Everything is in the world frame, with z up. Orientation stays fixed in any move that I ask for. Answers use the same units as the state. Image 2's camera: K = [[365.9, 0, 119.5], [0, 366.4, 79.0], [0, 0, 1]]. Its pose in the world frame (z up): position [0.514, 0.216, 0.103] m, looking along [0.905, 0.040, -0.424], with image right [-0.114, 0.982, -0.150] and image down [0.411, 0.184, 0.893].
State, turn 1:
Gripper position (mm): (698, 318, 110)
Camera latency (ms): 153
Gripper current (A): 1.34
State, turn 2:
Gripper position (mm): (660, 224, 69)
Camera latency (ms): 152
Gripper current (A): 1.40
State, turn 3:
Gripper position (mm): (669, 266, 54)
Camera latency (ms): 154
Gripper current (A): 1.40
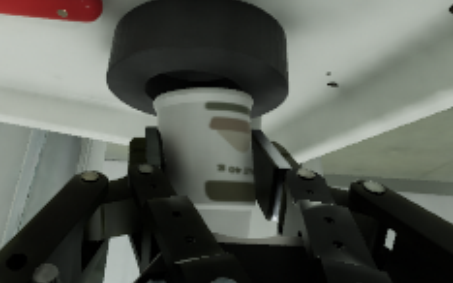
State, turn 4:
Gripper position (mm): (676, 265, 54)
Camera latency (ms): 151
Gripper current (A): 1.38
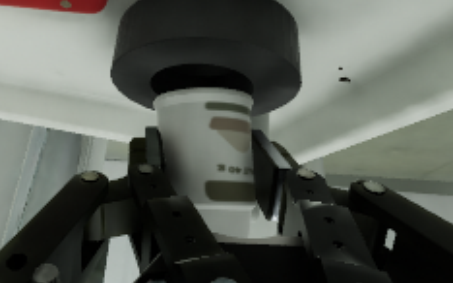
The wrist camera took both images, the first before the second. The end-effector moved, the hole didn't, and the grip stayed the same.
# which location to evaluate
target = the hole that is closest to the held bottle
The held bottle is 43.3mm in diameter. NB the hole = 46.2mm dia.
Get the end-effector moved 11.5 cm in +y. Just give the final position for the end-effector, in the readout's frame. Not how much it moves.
(676, 380, 54)

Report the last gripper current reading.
1.38 A
